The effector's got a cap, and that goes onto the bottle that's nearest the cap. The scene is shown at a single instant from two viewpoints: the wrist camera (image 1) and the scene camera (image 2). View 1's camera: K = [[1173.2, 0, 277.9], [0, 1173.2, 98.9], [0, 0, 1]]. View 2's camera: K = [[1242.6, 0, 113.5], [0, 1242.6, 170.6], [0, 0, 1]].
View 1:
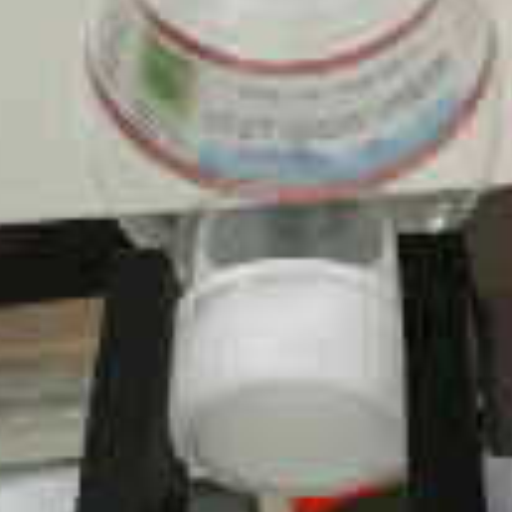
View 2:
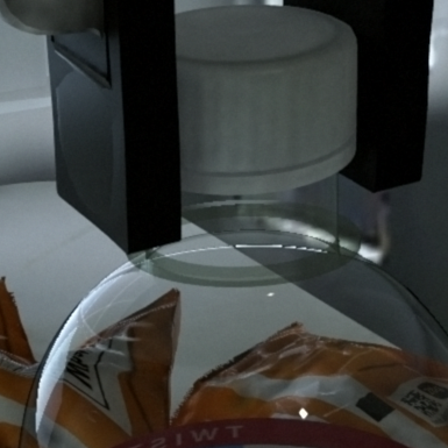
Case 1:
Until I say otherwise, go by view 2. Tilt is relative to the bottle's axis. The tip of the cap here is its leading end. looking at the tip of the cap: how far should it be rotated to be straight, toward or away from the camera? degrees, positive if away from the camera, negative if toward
-7.3°

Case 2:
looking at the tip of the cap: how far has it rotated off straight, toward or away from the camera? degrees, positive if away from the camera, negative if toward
+7.3°

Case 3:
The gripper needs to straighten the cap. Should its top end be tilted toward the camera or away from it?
away
